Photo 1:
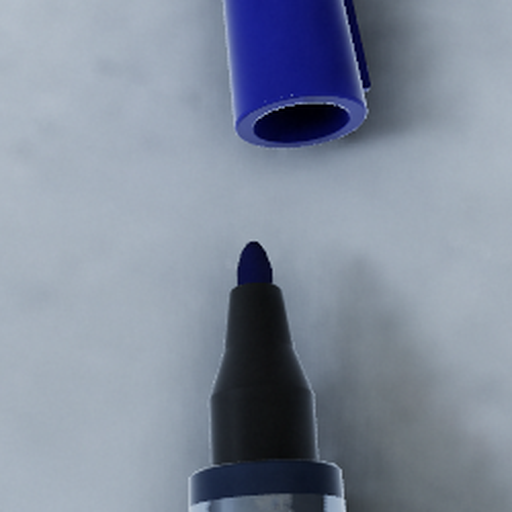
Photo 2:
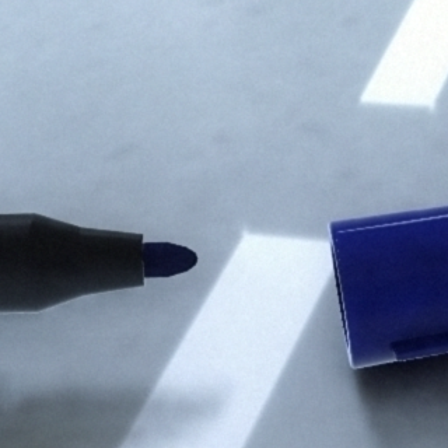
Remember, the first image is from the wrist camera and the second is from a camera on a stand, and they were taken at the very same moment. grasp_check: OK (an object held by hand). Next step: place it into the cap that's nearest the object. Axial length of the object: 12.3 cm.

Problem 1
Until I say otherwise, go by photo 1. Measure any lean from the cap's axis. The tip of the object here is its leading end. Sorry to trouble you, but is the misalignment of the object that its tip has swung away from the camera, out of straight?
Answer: Yes

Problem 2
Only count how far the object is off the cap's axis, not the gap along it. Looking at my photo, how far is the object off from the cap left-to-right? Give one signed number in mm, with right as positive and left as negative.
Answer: -8.6 mm

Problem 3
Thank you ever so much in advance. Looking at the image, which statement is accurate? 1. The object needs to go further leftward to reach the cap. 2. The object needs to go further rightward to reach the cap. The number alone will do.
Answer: 2

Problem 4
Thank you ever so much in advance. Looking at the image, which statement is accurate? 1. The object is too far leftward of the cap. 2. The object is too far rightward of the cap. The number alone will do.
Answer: 1

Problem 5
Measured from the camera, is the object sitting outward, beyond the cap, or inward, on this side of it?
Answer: Inward

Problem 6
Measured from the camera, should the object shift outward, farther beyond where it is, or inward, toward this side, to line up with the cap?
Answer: Outward

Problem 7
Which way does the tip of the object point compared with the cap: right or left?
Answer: Right

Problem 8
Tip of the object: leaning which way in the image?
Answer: Right

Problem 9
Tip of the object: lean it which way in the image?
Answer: Left
